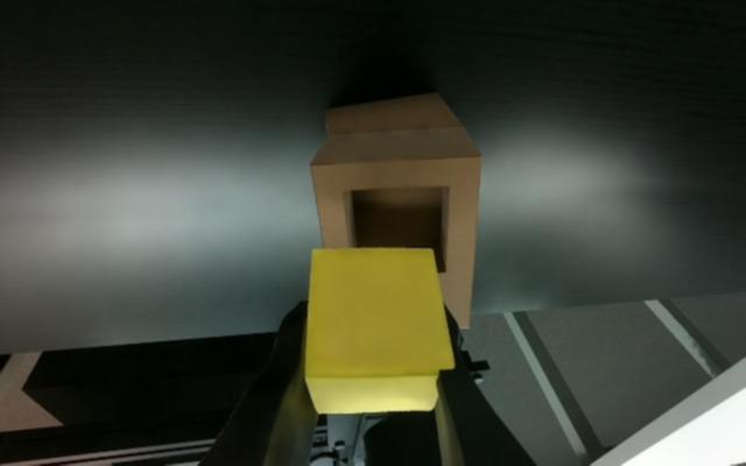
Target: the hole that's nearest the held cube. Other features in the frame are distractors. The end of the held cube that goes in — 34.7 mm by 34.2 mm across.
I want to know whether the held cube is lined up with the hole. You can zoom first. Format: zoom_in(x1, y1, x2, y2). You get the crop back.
zoom_in(220, 110, 530, 420)
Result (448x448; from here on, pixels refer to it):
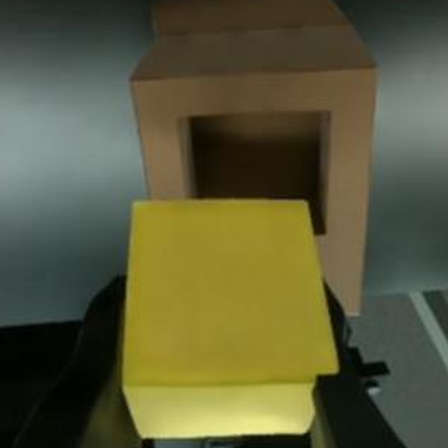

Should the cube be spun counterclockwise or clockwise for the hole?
Counterclockwise

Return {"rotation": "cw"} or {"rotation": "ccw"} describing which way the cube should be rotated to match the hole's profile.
{"rotation": "ccw"}

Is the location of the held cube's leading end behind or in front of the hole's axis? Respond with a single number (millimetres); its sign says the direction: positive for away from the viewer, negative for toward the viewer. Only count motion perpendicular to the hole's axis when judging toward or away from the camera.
1.0

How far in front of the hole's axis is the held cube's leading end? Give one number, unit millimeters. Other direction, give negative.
-1.0

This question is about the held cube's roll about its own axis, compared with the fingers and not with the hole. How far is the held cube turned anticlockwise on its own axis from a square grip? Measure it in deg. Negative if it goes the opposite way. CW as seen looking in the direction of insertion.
-5

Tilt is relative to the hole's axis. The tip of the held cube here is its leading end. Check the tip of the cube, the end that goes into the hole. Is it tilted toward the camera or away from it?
Toward the camera

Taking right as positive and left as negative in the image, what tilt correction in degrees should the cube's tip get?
5°

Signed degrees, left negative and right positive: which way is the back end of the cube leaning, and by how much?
+5°

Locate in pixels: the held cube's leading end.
(218, 243)

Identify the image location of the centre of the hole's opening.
(255, 179)

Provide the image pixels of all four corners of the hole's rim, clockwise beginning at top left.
(174, 115), (331, 108), (327, 235), (190, 239)

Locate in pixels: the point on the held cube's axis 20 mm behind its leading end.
(221, 331)

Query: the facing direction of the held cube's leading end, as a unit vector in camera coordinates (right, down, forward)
[-0.02, -0.78, 0.62]

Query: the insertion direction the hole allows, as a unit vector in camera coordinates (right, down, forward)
[0.06, -0.49, 0.87]

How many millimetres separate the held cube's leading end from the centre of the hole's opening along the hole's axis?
27.7 mm

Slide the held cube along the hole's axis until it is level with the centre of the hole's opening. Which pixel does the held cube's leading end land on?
(225, 180)

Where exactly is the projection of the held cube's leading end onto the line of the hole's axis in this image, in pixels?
(254, 242)
